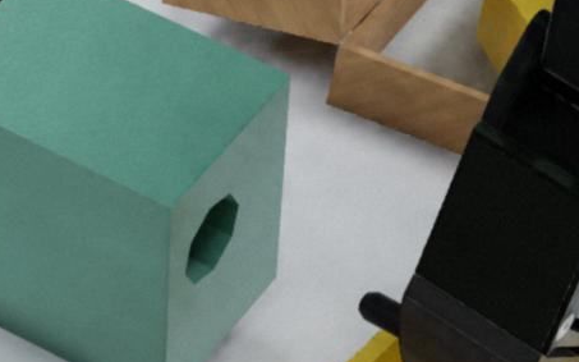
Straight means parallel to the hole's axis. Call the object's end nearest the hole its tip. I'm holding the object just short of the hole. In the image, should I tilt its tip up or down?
Down
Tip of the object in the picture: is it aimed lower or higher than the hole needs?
higher
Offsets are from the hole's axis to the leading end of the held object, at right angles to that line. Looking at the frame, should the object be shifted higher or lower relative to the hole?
Lower
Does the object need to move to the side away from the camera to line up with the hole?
No
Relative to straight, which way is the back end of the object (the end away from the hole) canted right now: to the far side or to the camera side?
Camera side
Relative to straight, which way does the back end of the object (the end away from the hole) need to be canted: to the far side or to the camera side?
Far side
